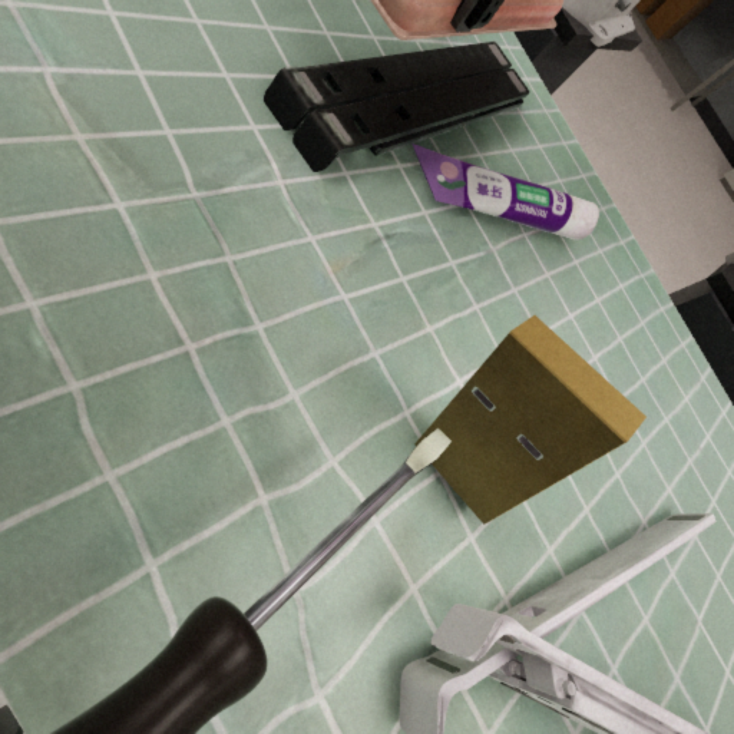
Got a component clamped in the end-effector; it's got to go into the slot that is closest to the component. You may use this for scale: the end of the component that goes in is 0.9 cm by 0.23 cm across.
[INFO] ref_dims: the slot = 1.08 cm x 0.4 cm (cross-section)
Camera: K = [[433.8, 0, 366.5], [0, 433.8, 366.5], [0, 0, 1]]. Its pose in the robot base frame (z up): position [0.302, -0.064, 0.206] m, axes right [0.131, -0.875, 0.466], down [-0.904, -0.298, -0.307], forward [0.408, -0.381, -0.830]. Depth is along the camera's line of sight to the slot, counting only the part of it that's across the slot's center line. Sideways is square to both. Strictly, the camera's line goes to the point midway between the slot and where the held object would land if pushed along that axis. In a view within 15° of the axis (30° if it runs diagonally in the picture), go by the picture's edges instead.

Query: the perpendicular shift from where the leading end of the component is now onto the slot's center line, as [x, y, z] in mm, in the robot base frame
[1.7, 1.6, 2.5]
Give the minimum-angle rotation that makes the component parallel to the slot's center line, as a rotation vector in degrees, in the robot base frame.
[-5, -5, -2]
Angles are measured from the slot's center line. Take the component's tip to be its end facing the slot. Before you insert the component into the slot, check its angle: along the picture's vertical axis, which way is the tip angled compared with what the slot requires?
Up
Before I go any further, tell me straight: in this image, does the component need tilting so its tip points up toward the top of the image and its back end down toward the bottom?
No
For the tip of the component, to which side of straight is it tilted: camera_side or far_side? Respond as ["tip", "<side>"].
["tip", "far_side"]
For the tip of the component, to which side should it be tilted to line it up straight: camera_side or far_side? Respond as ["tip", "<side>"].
["tip", "camera_side"]
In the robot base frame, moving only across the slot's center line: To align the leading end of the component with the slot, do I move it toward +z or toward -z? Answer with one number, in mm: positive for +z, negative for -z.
2.5
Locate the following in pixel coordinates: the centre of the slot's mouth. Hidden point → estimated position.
(483, 399)
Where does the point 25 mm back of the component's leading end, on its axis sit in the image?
(409, 468)
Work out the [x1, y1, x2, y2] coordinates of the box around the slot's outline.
[472, 387, 494, 410]
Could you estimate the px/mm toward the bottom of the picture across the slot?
2.3
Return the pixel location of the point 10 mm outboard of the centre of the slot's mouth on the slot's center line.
(470, 409)
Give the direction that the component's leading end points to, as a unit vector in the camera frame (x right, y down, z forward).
[0.64, -0.40, 0.66]
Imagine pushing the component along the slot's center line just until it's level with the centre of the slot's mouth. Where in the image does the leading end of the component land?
(482, 404)
